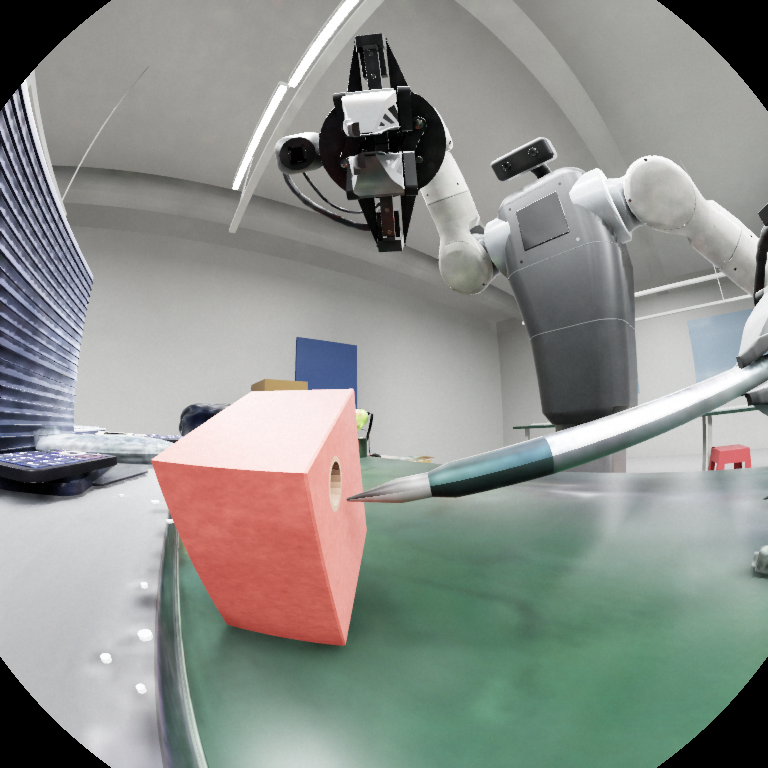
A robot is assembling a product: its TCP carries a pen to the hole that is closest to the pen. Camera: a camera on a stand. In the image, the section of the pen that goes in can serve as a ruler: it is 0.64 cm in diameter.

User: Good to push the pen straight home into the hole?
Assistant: No. Swing the pen's back end 9.9° toward the bottom of the picture and 5.3° to the far side, pivoting on its leading end. Move the pen 4 mm toward the top of the picture and 8 mm to the near side. Then push it straight in.
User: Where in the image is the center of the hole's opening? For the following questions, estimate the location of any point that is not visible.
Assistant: (335, 483)
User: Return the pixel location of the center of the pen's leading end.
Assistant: (347, 499)
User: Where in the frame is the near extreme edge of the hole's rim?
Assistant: (330, 482)
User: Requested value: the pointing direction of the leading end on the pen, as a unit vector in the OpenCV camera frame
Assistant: [-0.97, 0.22, 0.11]
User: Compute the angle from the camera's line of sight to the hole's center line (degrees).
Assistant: 76.8°
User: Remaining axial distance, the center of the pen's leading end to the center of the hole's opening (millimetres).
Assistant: 1 mm
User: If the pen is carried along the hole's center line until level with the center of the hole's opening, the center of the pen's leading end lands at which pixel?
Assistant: (342, 499)
